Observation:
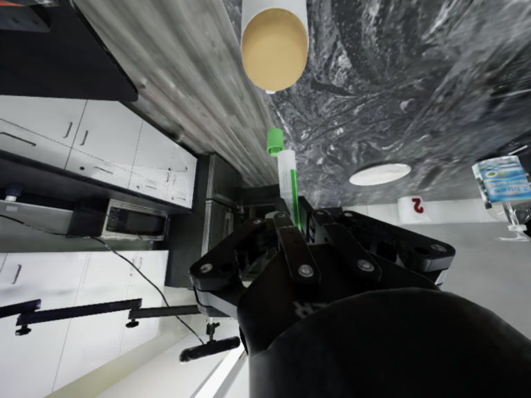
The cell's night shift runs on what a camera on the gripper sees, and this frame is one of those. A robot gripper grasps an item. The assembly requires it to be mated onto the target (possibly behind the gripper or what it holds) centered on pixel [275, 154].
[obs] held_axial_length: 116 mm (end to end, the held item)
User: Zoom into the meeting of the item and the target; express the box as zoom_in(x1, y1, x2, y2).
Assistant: zoom_in(220, 100, 320, 200)
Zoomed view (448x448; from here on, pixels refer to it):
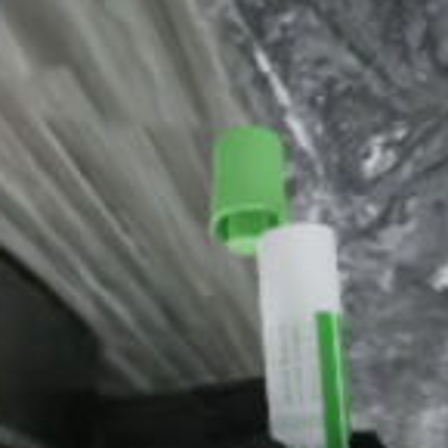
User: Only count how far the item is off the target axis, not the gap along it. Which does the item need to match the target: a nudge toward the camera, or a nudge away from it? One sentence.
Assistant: It needs a nudge away from the camera.
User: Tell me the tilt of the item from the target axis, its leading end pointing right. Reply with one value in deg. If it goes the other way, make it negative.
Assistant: -3
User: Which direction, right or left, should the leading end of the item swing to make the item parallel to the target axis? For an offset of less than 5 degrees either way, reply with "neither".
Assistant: neither
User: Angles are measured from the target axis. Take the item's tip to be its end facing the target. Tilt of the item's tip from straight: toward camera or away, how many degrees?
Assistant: Toward, 13°
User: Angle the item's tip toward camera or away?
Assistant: away
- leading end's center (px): (295, 234)
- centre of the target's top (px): (249, 246)
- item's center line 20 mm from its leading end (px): (302, 325)
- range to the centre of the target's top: 19.3 cm
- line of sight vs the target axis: 60 degrees
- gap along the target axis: 5.0 mm
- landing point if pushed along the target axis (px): (294, 214)
